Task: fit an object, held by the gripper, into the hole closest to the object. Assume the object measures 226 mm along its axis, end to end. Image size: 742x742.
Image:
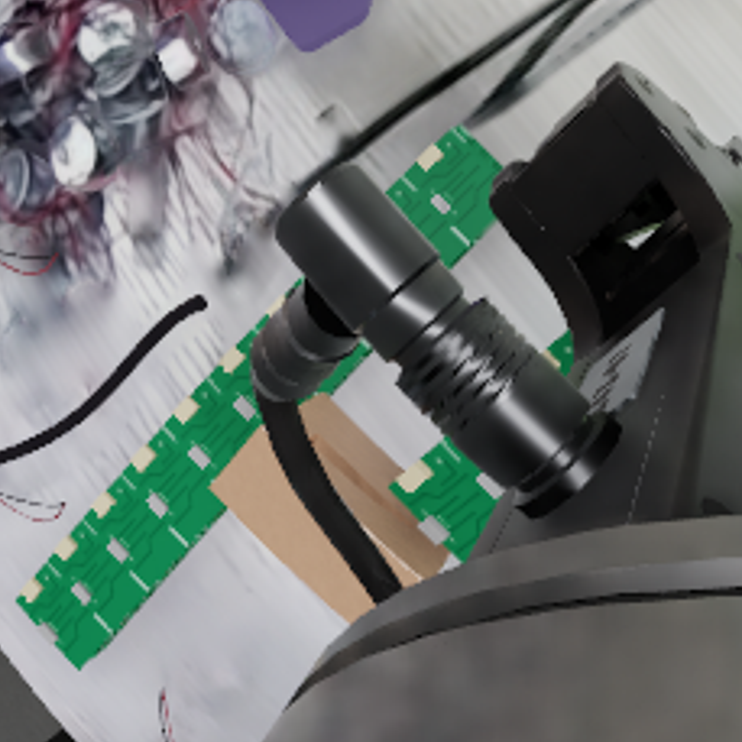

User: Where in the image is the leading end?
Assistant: (429,533)
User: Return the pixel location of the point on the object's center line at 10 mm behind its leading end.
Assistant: (454,513)
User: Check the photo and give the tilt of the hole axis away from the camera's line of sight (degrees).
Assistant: 63
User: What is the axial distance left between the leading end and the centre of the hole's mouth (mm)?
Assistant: 3.2
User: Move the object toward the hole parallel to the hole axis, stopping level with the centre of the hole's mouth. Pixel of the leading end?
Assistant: (422,541)
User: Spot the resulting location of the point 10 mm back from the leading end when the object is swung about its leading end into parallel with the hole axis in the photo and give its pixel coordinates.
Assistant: (454,508)
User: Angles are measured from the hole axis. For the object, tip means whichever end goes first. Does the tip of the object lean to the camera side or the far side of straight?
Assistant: It leans to the far side, by 13°.
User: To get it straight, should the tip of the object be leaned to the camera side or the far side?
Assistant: Lean it 13° to the camera side.
